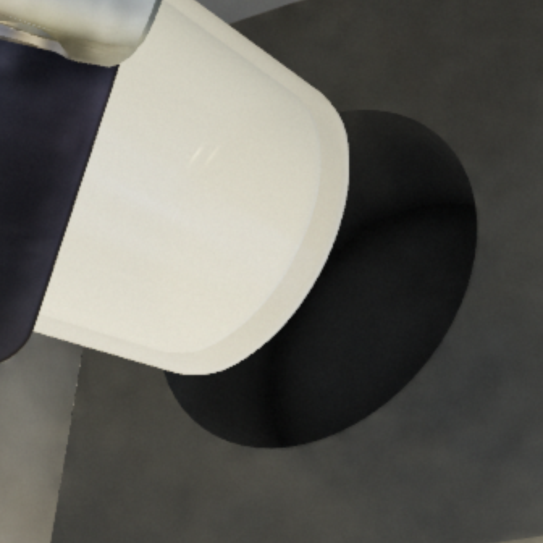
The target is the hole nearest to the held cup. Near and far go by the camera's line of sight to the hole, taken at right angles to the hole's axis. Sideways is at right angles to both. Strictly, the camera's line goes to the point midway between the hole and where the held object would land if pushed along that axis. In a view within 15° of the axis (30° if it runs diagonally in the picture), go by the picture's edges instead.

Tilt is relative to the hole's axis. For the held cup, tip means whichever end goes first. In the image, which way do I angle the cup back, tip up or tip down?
Tip down
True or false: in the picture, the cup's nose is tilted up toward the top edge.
True
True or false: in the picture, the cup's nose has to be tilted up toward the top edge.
False
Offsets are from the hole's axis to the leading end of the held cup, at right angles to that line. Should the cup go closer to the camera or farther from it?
Closer
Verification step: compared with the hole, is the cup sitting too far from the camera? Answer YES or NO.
YES
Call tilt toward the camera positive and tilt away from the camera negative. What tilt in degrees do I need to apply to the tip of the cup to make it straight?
-14°
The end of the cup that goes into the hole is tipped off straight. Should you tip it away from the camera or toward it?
away
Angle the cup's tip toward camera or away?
away
